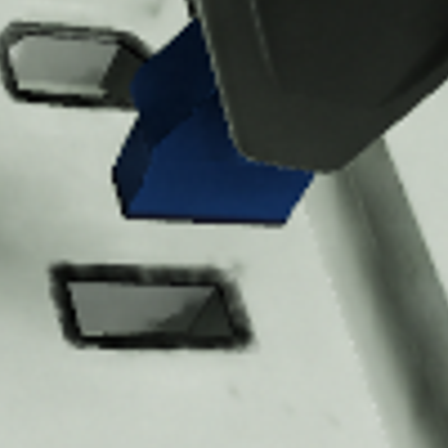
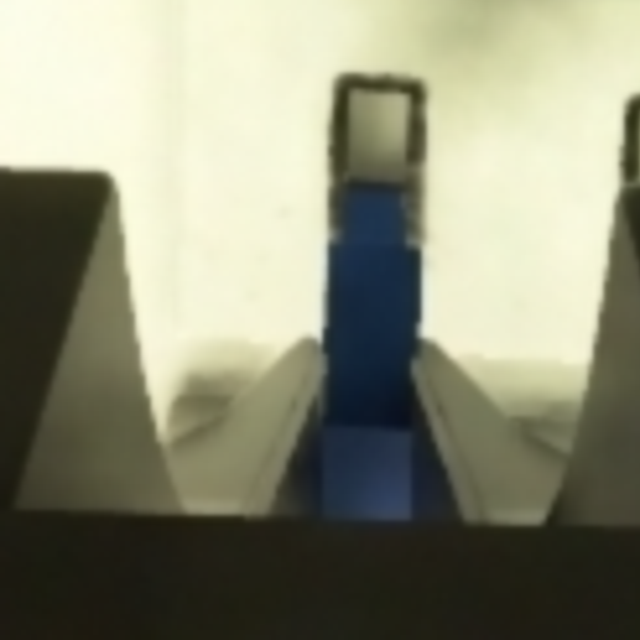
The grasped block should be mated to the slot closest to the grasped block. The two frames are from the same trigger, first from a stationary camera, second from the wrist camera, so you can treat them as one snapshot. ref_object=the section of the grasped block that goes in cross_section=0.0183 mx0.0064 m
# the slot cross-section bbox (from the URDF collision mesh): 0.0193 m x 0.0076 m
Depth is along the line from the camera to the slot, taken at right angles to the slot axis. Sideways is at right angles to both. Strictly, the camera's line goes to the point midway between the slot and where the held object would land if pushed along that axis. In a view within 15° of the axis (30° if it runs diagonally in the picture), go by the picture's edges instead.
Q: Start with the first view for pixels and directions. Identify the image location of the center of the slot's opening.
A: [153, 307]

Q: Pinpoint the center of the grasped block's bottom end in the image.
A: [197, 200]

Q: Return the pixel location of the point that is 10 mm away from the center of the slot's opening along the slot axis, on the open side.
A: [186, 253]

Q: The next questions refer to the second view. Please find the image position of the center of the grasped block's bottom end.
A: [371, 262]

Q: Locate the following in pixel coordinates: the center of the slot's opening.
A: [376, 164]

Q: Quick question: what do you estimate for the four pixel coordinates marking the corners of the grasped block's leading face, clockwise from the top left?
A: [345, 181], [404, 185], [397, 343], [339, 339]

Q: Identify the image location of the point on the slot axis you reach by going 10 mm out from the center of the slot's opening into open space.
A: [373, 223]

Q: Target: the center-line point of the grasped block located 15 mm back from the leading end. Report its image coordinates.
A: [369, 374]

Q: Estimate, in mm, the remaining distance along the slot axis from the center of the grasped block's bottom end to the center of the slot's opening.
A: 19.0 mm

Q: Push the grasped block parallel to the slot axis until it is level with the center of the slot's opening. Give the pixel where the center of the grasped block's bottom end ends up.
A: [376, 146]

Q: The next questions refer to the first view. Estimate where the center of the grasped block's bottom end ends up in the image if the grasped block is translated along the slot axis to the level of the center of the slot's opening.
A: [133, 307]

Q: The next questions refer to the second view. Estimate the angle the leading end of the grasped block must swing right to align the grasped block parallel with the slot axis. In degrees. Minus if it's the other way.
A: 1

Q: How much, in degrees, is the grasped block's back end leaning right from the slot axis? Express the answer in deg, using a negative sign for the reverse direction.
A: 1

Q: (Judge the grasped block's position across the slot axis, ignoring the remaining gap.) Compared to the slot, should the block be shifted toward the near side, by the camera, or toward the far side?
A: Toward the far side, 2.4 mm.

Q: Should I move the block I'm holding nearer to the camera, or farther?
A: I should move it farther.
